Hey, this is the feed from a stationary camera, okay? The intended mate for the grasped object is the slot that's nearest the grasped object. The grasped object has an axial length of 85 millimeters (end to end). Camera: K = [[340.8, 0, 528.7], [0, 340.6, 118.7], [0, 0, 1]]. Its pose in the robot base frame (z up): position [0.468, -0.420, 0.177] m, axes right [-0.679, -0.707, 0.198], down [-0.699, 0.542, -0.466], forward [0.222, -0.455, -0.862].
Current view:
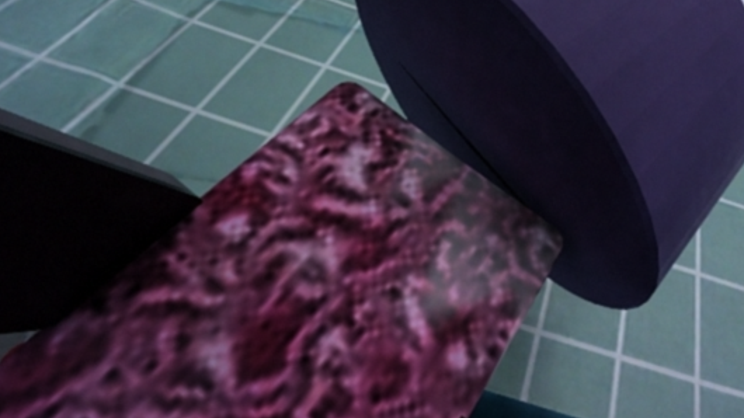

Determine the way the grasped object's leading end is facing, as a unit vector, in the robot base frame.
[0.23, -0.97, 0.03]

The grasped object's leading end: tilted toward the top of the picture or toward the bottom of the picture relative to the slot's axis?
Up

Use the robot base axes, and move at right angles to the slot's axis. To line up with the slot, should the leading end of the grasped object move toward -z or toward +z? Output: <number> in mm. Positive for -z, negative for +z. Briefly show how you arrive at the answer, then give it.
Move toward the bottom of the picture ≈ 1.1 mm, along [-0.96, 0.00, -0.29]
Move further from the camera ≈ 6.3 mm, along [0.29, 0.00, -0.96]
z: 1.1 × -0.29 + 6.3 × -0.96 = -6.4 mm
Answer: +6.4

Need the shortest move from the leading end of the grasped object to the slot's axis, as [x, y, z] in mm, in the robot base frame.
[0.8, 0.0, -6.3]

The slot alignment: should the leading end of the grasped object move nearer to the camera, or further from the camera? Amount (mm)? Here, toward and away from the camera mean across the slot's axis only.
Further, 6.3 mm

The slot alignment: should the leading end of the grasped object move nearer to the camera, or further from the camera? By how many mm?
Further, 6.3 mm

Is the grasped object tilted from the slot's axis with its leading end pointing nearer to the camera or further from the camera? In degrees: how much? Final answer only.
Further, 2°

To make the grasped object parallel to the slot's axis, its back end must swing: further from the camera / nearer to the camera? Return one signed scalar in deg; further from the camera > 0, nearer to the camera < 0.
+2

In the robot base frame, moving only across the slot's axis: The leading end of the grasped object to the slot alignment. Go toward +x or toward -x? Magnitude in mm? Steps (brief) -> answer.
Move toward the bottom of the picture ≈ 1.1 mm, along [-0.96, 0.00, -0.29]
Move further from the camera ≈ 6.3 mm, along [0.29, 0.00, -0.96]
x: 1.1 × -0.96 + 6.3 × 0.29 = 0.8 mm
Answer: +x, 0.8 mm

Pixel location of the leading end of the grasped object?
(454, 154)

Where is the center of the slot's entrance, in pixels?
(472, 147)

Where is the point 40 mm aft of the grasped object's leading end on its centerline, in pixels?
(281, 355)

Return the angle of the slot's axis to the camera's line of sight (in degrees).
73°

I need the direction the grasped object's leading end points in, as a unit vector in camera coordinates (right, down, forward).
[0.54, -0.70, 0.47]

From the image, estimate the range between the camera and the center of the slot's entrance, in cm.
7.9 cm

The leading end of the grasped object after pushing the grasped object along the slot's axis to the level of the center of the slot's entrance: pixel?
(476, 138)

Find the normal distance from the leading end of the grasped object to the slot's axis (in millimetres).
6.4 mm

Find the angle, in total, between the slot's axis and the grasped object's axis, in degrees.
13°
